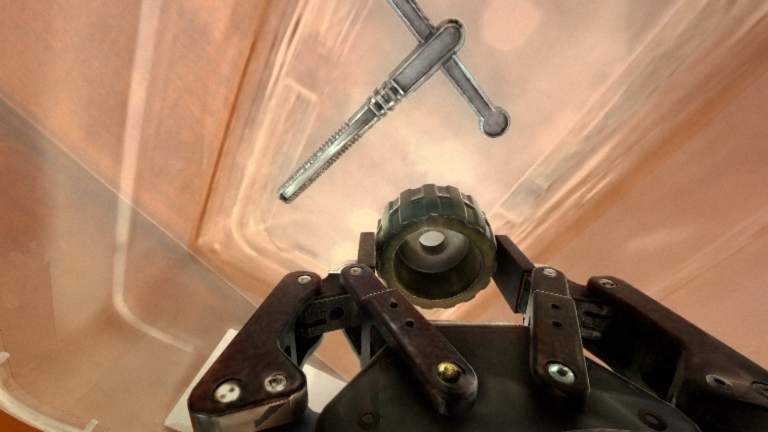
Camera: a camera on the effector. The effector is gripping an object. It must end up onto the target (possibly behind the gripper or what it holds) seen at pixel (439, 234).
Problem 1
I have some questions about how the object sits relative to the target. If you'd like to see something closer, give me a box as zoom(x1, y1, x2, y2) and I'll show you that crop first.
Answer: zoom(350, 160, 510, 320)
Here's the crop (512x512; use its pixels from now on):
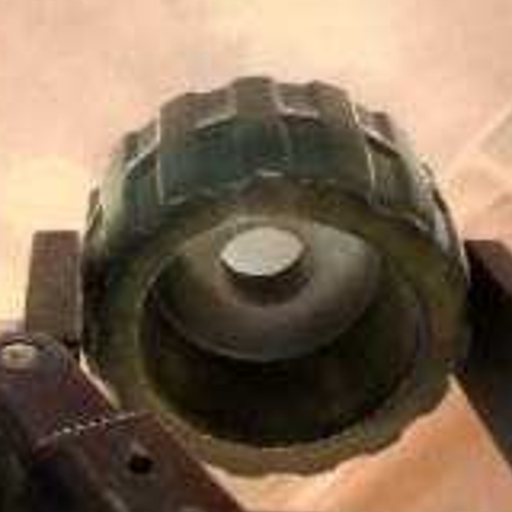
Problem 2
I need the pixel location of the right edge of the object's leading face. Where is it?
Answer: (440, 213)
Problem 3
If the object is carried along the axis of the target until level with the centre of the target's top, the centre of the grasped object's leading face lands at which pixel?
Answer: (259, 232)
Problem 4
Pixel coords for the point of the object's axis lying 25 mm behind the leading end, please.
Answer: (272, 322)
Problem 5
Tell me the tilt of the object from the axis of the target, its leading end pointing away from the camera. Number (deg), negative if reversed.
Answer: +1
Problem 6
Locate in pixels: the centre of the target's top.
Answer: (287, 237)
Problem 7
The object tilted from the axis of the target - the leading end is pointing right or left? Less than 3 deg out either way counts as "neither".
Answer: neither
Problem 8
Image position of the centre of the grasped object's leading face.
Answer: (259, 235)
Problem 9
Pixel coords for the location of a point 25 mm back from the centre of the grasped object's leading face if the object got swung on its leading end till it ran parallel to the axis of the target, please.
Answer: (269, 325)
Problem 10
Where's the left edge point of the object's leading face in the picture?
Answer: (86, 257)
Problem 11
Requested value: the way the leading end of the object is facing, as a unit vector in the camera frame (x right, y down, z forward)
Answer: [0.05, -0.48, 0.88]
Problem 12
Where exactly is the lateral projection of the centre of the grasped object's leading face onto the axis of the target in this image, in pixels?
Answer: (288, 240)
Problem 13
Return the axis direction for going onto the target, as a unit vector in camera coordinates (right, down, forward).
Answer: [0.07, -0.49, 0.87]
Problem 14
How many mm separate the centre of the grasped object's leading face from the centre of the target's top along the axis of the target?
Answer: 1.2 mm
